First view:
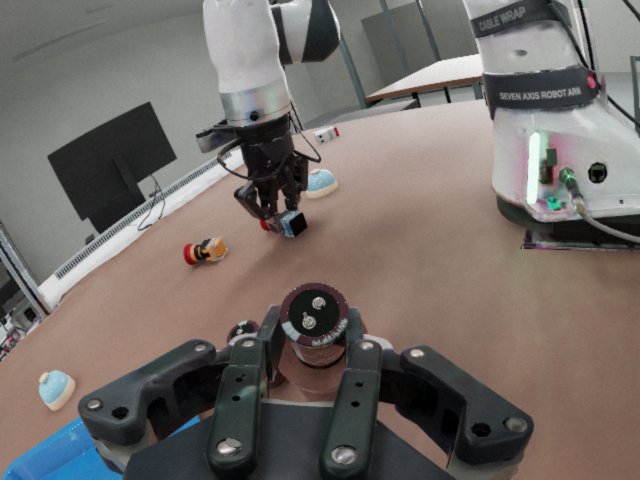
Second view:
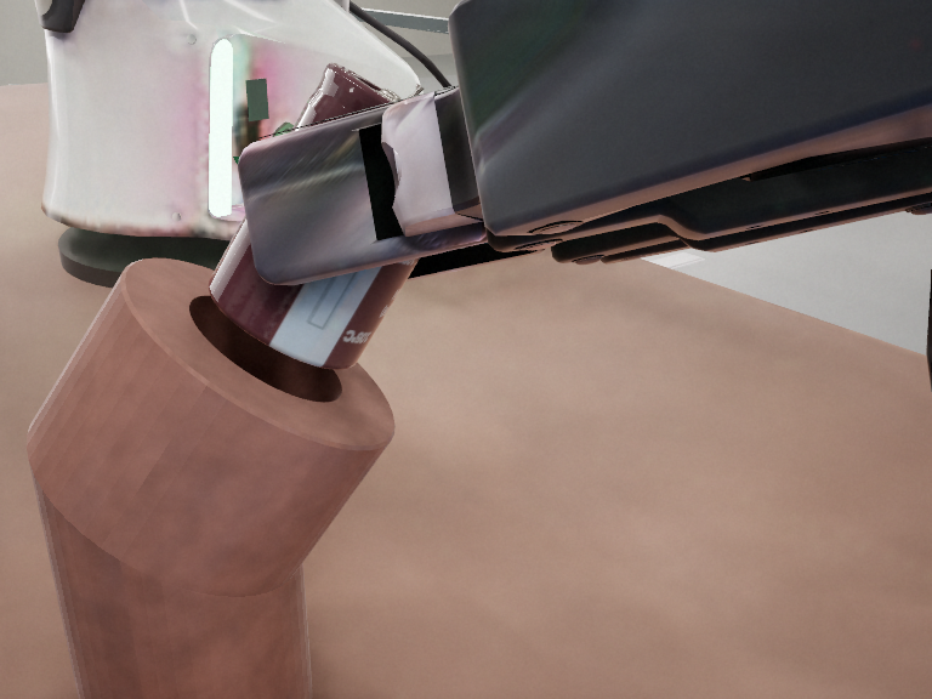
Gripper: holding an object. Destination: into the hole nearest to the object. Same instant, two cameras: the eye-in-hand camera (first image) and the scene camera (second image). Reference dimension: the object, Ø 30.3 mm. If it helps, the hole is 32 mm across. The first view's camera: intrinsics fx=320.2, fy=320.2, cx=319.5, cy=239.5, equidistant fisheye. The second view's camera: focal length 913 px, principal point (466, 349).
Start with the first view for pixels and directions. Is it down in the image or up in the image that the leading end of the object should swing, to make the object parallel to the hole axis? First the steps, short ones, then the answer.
Leading end at (319, 340)
30 mm back along its center line: (316, 323)
If it were straight, that would be at (316, 327)
The difference has a component of 3.6 px up in the image
At about 2.01 px/mm, that's 3.6 / 2.01 = 1.8 mm
Its back end leans asin(1.8 / 30) = 3° that way, so its leading end points down in the image
=> Up
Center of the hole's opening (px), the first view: (319, 342)
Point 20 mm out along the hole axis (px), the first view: (318, 334)
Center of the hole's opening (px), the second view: (268, 347)
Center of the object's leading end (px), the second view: (282, 325)
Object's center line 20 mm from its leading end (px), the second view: (335, 232)
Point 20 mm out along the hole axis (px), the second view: (326, 259)
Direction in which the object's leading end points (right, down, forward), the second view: [-0.52, 0.82, 0.22]
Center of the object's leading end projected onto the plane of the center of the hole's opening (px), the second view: (267, 347)
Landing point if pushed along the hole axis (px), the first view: (319, 342)
